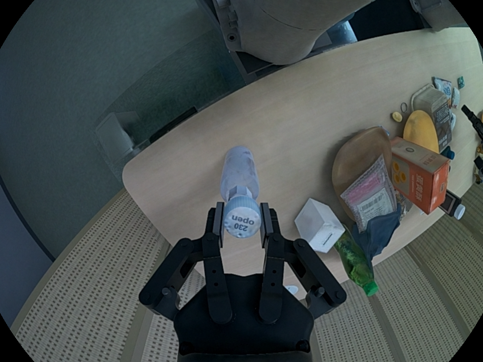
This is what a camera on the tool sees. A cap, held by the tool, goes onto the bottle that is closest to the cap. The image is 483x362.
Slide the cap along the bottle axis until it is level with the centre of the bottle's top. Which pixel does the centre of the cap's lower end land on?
(241, 197)
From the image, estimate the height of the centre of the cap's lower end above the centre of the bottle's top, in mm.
27 mm
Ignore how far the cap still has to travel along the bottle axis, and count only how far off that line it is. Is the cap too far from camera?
No
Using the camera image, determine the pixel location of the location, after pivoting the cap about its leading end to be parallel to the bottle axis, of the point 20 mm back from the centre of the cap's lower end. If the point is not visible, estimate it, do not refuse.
(242, 224)
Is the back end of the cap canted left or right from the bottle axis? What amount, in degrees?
0 degrees
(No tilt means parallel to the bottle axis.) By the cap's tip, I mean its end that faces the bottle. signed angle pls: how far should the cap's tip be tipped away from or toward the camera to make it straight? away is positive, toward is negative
-7°
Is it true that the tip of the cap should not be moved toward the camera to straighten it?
No
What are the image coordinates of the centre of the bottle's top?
(239, 204)
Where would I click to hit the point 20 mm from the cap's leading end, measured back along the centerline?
(242, 222)
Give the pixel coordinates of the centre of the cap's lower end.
(242, 211)
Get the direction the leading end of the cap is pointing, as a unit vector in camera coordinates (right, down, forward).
[-0.02, -0.30, 0.95]
